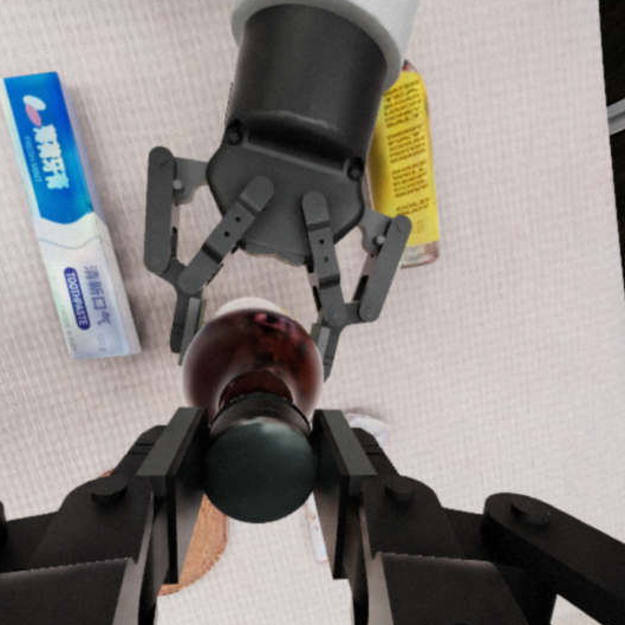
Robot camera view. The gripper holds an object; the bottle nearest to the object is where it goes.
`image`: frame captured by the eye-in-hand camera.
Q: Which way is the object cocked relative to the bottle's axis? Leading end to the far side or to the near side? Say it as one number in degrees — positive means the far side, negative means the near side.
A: -6
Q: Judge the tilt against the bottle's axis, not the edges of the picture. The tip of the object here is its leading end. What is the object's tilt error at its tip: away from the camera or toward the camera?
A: The tip is off by 6° toward the camera.
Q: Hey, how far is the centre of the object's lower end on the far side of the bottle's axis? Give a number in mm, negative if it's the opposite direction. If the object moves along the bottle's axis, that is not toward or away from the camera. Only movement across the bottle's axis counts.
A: +3.6
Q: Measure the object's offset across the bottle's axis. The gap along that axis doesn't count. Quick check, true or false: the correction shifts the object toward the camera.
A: True
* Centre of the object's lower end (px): (260, 441)
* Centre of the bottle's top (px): (257, 419)
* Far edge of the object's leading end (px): (263, 487)
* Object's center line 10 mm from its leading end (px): (260, 459)
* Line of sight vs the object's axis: 27 degrees
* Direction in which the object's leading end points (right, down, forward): [-0.10, -0.28, 0.96]
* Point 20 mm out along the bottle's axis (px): (258, 444)
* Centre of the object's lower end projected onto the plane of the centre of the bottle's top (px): (259, 430)
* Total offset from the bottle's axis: 3.6 mm
